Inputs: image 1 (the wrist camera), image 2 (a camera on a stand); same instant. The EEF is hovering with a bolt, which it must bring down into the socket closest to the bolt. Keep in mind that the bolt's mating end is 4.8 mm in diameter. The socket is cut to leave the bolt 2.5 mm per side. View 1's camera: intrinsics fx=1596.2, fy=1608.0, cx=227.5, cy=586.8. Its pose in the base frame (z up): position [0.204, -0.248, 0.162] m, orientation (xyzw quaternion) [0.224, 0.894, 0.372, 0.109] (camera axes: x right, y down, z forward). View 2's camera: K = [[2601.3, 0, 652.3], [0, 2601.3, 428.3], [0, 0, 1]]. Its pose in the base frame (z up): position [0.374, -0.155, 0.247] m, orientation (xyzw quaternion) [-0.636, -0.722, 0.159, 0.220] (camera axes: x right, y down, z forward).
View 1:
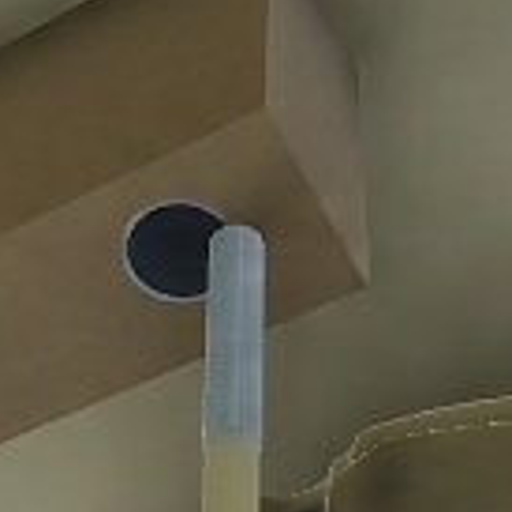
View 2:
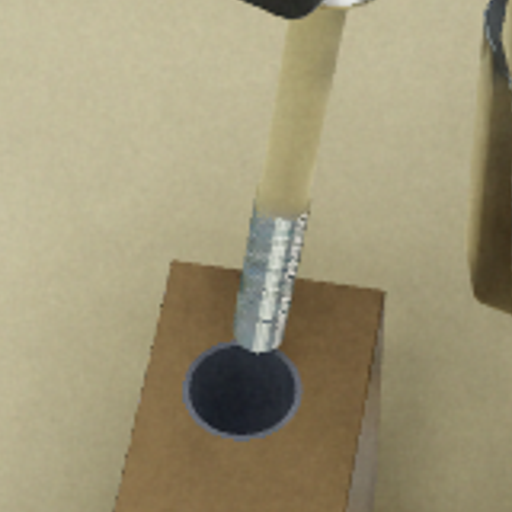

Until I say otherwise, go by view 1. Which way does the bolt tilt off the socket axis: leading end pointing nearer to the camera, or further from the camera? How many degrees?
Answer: 7 deg nearer
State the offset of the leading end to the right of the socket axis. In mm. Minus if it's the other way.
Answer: 5
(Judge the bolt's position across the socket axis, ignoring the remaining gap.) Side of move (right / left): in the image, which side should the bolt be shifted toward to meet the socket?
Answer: Left
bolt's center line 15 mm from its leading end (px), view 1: (233, 363)
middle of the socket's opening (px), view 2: (242, 389)
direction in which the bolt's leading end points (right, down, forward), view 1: [0.02, -0.79, 0.61]
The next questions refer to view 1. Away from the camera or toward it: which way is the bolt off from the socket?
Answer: toward
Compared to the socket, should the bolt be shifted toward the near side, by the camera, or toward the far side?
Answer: Toward the far side, 2 mm.
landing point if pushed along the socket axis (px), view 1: (237, 232)
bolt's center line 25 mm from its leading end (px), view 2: (284, 191)
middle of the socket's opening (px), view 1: (181, 252)
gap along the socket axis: 1 mm
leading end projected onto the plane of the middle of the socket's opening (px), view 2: (258, 341)
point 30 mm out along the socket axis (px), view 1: (162, 476)
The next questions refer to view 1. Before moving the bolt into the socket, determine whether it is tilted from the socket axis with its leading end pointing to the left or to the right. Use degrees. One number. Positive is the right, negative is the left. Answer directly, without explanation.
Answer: -1
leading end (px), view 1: (236, 241)
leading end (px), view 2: (258, 333)
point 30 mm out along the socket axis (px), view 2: (235, 199)
